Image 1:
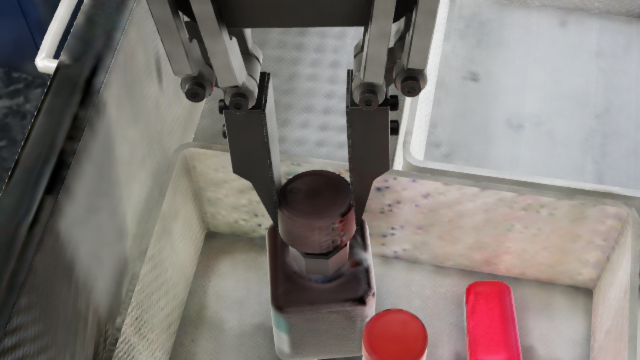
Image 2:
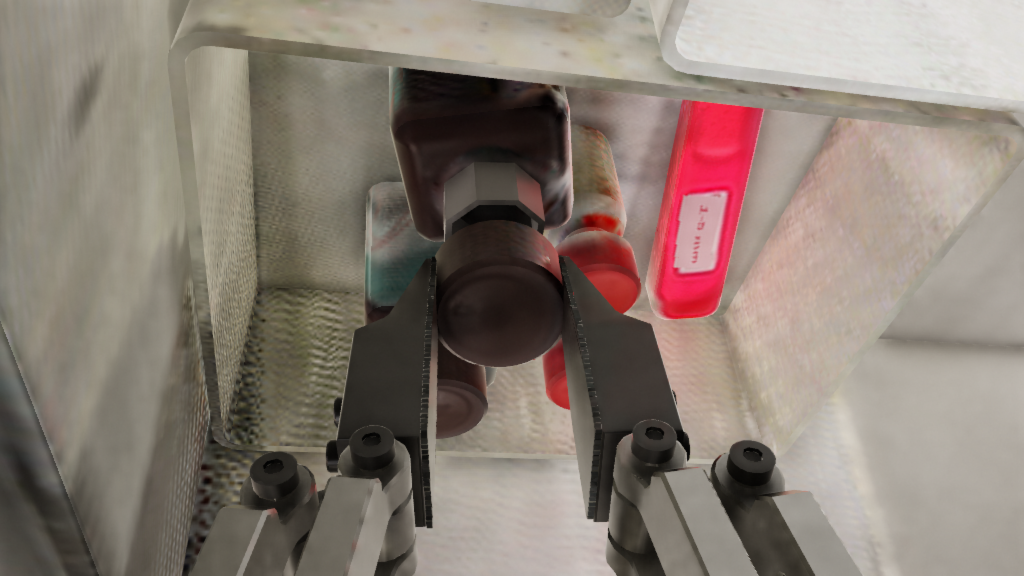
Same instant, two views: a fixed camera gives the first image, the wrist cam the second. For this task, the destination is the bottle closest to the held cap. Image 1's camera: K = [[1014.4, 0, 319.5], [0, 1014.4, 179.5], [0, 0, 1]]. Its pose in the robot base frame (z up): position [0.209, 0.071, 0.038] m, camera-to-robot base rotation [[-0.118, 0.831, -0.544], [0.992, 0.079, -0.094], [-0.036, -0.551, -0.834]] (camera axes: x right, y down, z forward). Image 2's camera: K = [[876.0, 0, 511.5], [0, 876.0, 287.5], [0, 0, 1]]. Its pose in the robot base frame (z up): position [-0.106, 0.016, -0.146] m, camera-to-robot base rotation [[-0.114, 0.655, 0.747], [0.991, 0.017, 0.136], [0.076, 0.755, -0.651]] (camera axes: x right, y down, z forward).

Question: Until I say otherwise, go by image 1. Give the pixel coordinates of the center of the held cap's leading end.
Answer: (317, 225)
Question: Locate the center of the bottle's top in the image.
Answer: (319, 233)
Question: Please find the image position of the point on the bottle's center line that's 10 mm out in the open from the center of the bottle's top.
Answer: (318, 219)
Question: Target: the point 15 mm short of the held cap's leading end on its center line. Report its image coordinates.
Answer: (315, 194)
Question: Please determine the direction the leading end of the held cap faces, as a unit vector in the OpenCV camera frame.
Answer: [0.05, 0.73, 0.68]
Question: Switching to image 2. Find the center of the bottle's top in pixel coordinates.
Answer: (494, 236)
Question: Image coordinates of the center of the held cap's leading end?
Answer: (496, 274)
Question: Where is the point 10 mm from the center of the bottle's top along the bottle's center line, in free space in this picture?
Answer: (497, 270)
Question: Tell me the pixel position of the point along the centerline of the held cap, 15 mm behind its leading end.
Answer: (499, 318)
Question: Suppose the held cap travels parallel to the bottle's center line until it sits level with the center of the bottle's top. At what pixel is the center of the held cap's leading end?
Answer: (493, 243)
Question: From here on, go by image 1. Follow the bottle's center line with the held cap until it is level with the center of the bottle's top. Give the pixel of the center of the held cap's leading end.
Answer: (318, 238)
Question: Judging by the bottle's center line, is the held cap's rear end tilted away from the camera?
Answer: Yes
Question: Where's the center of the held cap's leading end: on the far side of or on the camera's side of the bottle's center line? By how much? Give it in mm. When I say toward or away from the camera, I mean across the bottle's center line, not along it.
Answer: Camera's side, 2.2 mm
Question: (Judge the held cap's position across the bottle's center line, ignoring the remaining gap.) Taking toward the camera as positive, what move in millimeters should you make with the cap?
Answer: -2.2 mm
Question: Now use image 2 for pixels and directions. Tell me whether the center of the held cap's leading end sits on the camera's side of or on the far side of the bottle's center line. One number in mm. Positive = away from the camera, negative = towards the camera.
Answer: +2.2
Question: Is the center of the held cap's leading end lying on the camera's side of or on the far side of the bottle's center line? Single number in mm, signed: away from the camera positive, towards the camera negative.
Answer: +2.2
